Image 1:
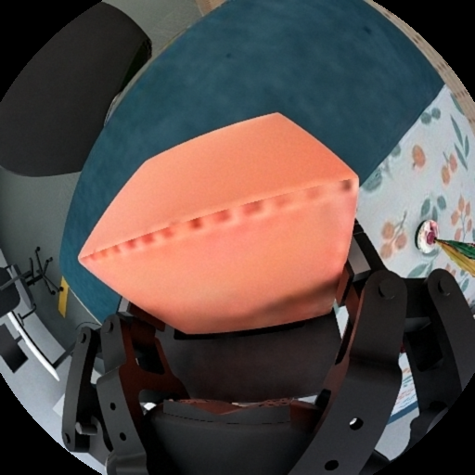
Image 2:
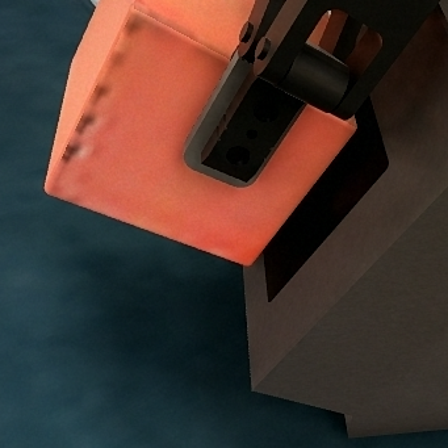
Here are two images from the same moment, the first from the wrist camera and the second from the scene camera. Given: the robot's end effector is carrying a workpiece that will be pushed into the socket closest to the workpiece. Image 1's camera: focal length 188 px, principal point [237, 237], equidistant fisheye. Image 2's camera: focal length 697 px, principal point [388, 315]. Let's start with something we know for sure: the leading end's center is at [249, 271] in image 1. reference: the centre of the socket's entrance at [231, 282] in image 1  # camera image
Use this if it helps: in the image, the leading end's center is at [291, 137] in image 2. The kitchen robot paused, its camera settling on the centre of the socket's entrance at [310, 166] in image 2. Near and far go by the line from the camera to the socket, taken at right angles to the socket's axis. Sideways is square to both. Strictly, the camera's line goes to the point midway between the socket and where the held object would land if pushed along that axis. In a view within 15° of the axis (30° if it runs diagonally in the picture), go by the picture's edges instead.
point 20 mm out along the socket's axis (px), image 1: [218, 264]
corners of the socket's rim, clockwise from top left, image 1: [186, 251], [282, 227], [305, 326], [173, 339]
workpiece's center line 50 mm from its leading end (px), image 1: [214, 200]
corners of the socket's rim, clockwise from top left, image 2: [351, 34], [390, 165], [268, 304], [254, 167]
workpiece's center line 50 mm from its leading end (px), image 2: [154, 69]
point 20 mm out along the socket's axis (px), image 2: [260, 142]
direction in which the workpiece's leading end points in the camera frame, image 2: [0.78, 0.29, 0.55]
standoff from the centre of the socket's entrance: 6.2 mm
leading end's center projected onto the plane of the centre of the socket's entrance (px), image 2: [305, 144]
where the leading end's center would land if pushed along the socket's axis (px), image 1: [252, 277]
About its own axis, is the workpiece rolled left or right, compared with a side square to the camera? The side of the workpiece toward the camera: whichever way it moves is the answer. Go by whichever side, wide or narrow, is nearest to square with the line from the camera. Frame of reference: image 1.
left
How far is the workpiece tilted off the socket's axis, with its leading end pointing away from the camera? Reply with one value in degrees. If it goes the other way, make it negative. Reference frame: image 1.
0
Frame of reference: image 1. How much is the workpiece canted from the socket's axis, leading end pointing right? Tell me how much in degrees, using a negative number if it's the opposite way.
-1
